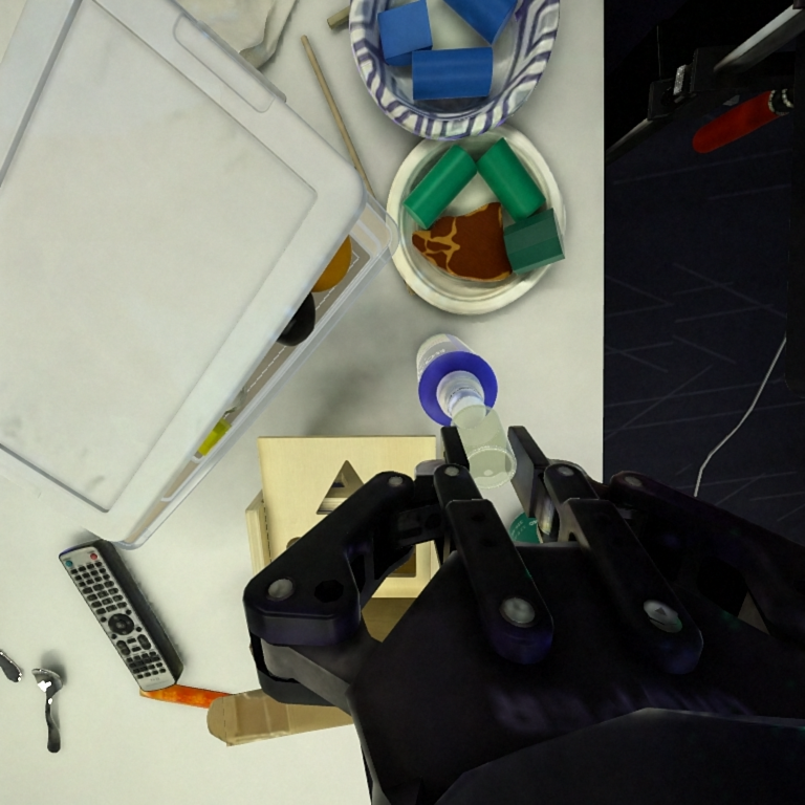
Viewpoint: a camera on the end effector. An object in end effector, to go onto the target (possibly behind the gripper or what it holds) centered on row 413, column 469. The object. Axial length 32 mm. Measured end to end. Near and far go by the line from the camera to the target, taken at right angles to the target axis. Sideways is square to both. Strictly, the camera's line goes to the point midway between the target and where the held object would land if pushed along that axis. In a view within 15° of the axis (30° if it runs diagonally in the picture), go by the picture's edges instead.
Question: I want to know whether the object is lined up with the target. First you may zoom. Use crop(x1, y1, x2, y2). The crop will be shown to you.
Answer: crop(400, 360, 540, 500)
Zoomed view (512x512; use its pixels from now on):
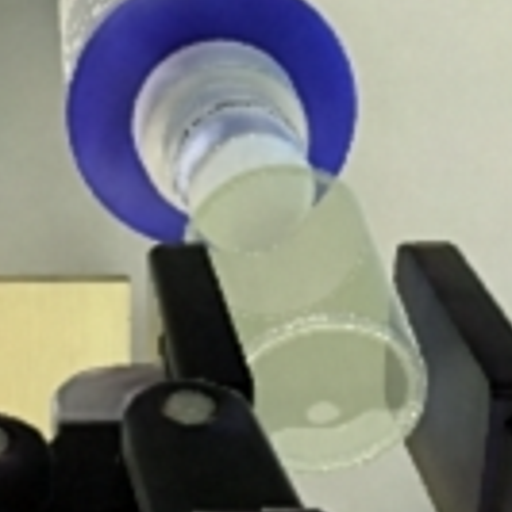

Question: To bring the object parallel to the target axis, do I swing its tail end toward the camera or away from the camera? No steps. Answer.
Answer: Toward

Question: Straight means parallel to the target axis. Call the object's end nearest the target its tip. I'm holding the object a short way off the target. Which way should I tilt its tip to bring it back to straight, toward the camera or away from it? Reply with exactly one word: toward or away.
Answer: away

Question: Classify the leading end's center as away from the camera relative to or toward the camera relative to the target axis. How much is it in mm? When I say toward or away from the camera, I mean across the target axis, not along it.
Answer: Away, 2.2 mm

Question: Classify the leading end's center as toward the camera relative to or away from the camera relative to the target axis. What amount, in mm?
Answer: Away, 2.2 mm

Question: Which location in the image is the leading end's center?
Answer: [276, 244]

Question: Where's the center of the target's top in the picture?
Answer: [252, 195]

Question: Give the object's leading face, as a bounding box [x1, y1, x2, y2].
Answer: [183, 163, 369, 319]

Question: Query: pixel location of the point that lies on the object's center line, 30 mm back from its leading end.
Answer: [321, 388]

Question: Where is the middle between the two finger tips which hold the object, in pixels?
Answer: [296, 312]

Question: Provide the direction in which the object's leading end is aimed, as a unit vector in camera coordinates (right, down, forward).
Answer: [0.00, -0.48, 0.88]

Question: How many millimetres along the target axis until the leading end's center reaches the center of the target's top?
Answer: 15.4 mm

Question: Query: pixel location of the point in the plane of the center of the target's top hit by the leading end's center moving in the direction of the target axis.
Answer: [258, 208]
